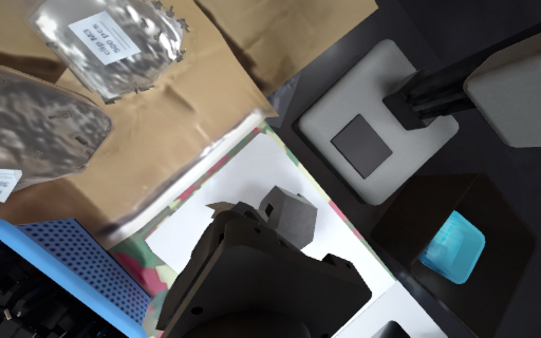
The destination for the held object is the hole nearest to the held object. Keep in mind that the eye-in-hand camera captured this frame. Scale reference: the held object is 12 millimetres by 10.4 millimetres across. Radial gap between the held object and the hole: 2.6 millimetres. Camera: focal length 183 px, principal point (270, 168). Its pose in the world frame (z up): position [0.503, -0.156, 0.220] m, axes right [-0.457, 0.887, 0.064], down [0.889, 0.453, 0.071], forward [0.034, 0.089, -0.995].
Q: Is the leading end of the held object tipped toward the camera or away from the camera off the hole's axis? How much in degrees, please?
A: away, 13°
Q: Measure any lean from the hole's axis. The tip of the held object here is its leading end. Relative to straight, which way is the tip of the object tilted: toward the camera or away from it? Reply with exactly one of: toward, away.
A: away
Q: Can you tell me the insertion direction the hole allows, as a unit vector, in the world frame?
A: [0.00, 0.97, -0.25]
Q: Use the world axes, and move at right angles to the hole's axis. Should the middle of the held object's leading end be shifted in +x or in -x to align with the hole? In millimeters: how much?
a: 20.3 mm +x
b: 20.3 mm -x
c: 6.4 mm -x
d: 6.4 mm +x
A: c
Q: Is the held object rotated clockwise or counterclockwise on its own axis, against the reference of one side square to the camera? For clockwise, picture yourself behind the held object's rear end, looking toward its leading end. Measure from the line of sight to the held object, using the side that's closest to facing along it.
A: clockwise
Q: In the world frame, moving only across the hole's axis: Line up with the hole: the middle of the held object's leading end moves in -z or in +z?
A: -z
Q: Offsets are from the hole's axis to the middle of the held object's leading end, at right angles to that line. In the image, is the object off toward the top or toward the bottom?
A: Bottom
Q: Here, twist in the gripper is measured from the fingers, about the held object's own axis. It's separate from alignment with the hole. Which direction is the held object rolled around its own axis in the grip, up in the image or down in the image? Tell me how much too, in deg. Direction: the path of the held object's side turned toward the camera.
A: Can't tell exactly from this view: somewhere between 9° up and 30° down. I'd look again from closer, or from another side.
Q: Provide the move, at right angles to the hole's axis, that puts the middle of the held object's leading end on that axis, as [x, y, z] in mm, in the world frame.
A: [-6.4, -1.2, -4.5]
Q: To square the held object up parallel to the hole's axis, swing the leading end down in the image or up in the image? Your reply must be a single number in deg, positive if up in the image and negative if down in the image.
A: -7
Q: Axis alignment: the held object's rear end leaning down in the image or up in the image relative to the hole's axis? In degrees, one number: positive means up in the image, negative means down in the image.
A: -7
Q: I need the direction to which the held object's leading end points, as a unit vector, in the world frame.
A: [-0.04, 0.87, -0.49]
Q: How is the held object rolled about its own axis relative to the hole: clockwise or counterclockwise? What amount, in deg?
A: Unclear from this view: somewhere between 30° clockwise and 9° counterclockwise. I'd look again from closer, or from another side.
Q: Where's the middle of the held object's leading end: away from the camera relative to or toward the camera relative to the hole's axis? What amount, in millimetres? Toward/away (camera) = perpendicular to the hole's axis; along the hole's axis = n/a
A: Unclear from this view: probably between 10.0 mm toward and 1.0 mm away. I'd look again from closer, or from another side.
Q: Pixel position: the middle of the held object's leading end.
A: (263, 219)
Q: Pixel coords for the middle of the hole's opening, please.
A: (267, 212)
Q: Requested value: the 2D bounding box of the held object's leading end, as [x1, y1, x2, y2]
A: [258, 211, 268, 228]
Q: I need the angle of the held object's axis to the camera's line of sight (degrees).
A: 53°
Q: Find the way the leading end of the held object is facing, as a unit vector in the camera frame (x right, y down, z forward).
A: [0.76, 0.32, 0.56]
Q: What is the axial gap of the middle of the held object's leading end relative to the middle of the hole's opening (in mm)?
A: 2.5 mm
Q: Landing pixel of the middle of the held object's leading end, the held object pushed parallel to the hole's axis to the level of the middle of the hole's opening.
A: (265, 220)
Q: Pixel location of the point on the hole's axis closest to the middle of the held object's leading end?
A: (265, 211)
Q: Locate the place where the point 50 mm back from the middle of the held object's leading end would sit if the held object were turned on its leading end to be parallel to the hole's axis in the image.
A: (214, 200)
